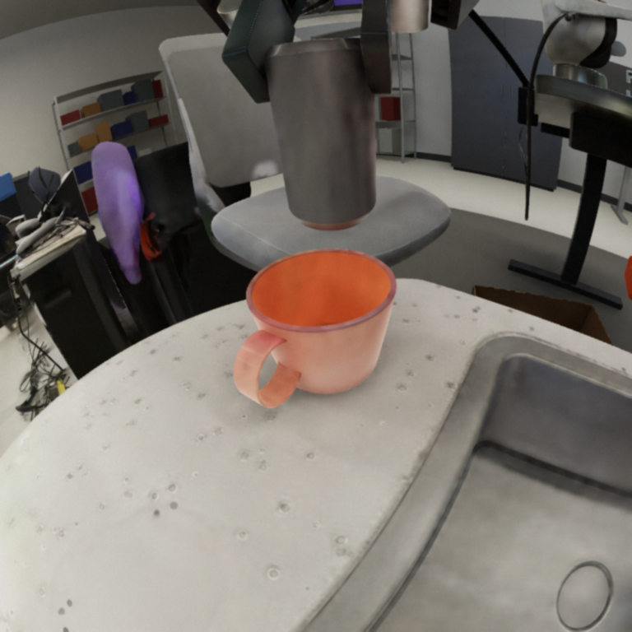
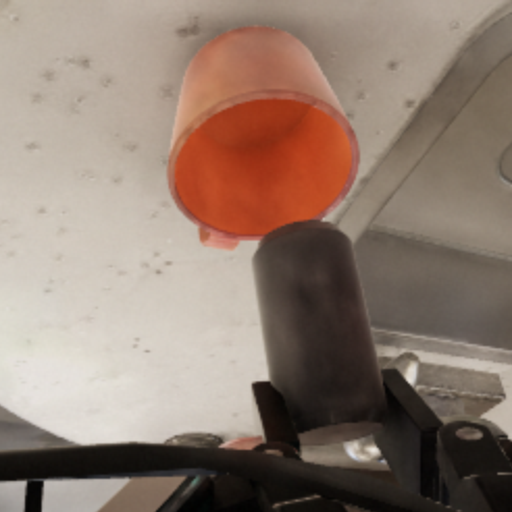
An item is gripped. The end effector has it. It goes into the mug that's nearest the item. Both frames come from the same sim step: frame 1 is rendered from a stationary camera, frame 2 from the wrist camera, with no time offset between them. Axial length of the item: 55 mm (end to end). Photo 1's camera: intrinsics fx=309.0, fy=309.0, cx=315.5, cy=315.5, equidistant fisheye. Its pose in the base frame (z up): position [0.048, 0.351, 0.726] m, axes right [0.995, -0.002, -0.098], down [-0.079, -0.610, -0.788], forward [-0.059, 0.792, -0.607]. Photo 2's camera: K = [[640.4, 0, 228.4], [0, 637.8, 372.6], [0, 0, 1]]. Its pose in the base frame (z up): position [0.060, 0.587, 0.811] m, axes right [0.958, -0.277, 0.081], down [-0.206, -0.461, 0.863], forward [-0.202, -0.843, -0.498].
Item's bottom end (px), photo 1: (332, 211)
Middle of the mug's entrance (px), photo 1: (320, 280)
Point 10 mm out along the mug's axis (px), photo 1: (317, 257)
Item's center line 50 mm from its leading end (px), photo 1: (317, 56)
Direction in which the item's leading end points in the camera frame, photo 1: [0.10, 0.65, 0.75]
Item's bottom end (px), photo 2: (299, 243)
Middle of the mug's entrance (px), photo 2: (263, 176)
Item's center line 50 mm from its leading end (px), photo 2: (331, 416)
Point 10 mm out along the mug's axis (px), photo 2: (267, 200)
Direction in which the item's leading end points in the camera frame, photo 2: [-0.13, -0.94, 0.32]
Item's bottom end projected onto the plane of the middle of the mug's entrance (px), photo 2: (286, 173)
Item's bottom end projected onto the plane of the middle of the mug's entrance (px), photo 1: (338, 281)

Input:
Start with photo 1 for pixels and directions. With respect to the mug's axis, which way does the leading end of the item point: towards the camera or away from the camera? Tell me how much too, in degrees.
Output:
Away, 12°

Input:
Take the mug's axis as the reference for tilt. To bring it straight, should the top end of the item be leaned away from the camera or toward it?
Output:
Lean it 12 degrees away from the camera.

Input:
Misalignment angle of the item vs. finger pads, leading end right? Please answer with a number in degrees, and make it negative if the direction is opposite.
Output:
-1

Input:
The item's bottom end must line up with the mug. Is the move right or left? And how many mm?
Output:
Left, 6.7 mm

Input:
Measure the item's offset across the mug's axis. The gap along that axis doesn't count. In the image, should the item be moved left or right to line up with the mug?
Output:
Left

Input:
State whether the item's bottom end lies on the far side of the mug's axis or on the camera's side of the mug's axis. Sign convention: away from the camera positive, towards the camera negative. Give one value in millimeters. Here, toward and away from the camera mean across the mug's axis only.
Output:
-1.4

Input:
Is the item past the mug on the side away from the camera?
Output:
No

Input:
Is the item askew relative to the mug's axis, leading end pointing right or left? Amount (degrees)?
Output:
0°

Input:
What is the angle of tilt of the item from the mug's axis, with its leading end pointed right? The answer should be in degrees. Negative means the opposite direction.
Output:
0
